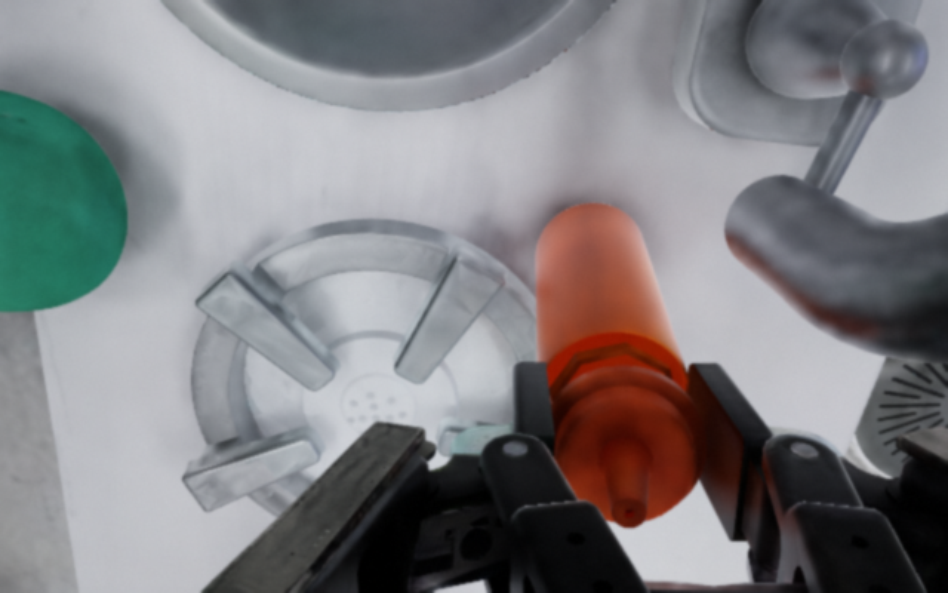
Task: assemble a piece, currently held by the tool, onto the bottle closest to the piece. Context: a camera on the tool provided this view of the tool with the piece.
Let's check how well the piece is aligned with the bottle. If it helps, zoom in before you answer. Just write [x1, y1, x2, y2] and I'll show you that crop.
[460, 283, 770, 593]
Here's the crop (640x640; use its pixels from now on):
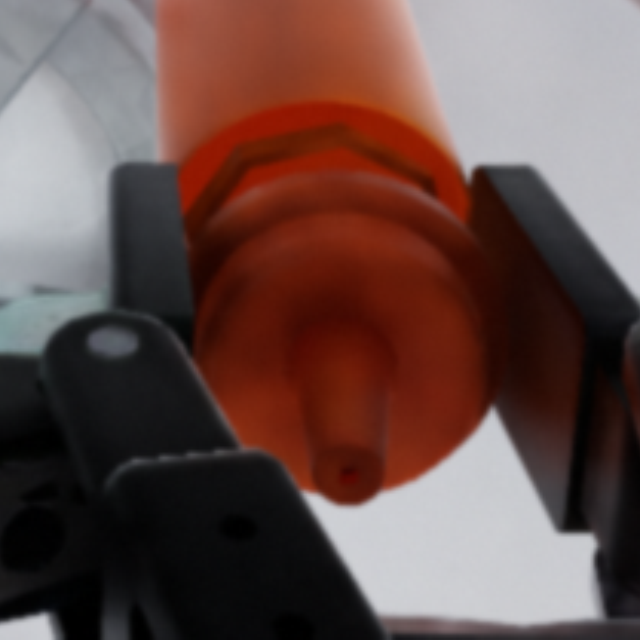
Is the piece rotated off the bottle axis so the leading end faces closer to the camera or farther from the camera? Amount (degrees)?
farther, 13°
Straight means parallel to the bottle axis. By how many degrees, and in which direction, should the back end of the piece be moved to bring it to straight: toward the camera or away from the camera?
13°, away from the camera
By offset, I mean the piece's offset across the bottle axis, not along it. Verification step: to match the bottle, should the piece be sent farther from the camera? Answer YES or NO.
NO
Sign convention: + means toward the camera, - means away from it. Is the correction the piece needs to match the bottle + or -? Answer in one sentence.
The correction is +.
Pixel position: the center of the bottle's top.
x=317, y=252
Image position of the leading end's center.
x=332, y=322
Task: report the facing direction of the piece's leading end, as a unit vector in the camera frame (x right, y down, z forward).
[0.10, -0.23, 0.97]
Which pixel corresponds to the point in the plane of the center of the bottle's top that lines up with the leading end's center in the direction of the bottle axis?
x=320, y=279
